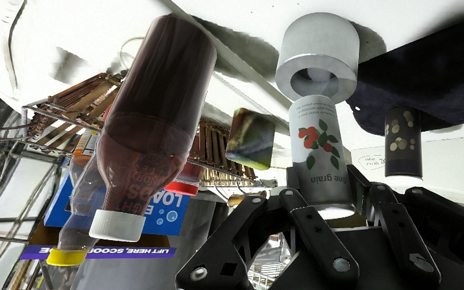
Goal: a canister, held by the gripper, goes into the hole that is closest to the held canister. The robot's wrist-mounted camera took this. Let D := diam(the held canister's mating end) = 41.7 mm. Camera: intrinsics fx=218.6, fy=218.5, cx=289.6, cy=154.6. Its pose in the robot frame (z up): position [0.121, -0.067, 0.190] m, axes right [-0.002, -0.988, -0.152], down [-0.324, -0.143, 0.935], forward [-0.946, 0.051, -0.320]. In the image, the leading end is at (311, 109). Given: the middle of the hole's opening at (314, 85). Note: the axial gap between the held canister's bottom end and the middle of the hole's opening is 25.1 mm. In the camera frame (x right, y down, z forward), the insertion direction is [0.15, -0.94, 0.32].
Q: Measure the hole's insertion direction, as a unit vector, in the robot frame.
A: [0.00, 0.00, -1.00]
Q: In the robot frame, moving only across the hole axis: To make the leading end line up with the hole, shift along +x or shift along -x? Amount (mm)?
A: +x, 0.4 mm
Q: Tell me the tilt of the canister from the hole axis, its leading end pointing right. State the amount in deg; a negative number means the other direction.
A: -12
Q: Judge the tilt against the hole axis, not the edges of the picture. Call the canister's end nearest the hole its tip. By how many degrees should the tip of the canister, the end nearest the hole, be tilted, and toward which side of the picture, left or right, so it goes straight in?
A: 12° to the right
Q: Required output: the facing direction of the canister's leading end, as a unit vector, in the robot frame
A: [-0.09, 0.20, -0.98]
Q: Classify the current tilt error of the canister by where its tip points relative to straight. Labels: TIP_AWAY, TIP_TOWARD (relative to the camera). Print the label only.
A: TIP_AWAY
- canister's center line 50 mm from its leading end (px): (317, 161)
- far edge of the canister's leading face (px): (310, 121)
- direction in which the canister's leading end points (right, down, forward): [-0.05, -0.91, 0.41]
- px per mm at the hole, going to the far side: 0.7
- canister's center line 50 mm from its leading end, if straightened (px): (304, 162)
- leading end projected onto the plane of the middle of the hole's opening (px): (314, 85)
